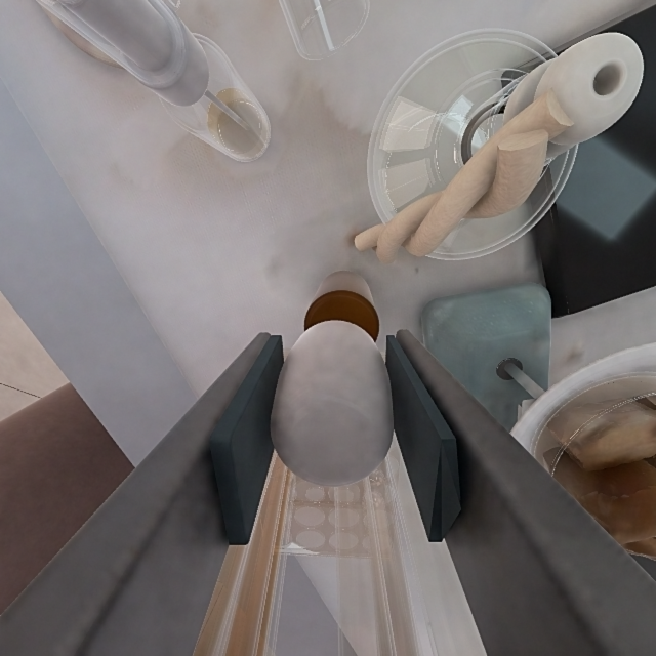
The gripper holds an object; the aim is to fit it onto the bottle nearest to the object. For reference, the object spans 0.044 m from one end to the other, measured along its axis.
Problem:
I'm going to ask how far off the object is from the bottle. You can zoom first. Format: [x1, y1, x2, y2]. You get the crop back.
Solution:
[150, 250, 510, 610]
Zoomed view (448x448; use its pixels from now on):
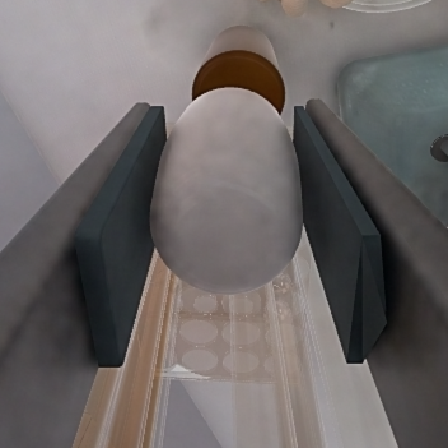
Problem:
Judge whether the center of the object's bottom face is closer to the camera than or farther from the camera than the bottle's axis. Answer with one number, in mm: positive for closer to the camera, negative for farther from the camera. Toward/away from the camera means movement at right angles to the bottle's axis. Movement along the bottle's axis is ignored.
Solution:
-3.0
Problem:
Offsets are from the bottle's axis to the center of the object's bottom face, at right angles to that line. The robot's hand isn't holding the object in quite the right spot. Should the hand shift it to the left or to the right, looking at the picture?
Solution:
It should shift it to the right.
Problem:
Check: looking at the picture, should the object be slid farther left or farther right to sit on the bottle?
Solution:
Farther right
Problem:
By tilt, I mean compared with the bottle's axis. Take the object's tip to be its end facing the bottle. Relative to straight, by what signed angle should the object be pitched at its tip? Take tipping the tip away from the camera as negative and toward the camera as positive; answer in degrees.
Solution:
+8°
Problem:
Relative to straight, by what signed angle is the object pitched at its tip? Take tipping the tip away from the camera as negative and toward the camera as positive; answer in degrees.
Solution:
-8°
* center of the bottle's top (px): [238, 99]
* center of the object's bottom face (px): [230, 141]
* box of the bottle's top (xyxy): [194, 54, 283, 139]
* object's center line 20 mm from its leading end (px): [228, 172]
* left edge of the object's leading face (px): [175, 138]
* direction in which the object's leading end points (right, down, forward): [0.05, -0.20, 0.98]
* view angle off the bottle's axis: 20 degrees
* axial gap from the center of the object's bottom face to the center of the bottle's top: 25.2 mm
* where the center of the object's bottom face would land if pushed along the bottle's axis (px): [232, 107]
